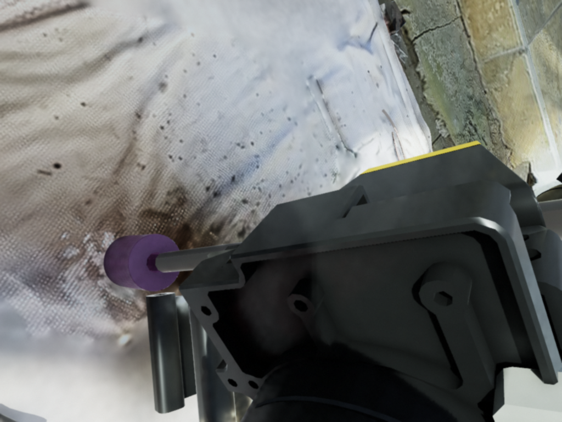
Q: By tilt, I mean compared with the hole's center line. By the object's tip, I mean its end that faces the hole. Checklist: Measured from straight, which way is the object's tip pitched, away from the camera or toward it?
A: The tip is pitched 6° toward the camera.
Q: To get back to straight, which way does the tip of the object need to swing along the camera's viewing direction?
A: Away from the camera
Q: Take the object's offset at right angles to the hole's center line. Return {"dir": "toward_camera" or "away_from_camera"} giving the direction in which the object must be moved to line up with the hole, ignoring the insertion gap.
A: {"dir": "away_from_camera"}
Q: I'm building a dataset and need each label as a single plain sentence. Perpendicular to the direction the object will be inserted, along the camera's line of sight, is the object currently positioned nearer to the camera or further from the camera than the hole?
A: It is positioned nearer to the camera.
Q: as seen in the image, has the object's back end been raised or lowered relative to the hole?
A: it's been raised.
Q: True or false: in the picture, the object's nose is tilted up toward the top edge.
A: False
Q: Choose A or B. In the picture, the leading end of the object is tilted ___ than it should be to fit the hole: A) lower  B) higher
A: A
